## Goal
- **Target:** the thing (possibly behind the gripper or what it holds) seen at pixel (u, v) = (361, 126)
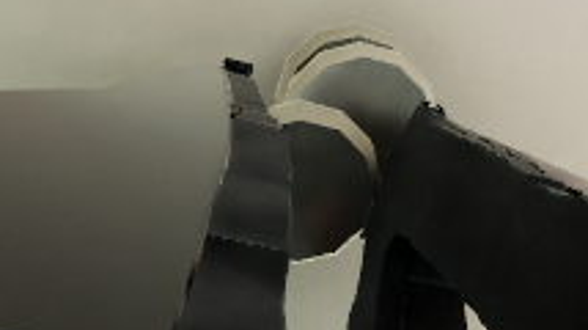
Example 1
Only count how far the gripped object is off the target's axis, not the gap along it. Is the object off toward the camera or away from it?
away

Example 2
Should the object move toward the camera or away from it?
toward
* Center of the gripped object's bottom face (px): (296, 176)
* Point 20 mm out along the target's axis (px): (392, 182)
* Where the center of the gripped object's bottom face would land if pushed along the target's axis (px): (295, 169)
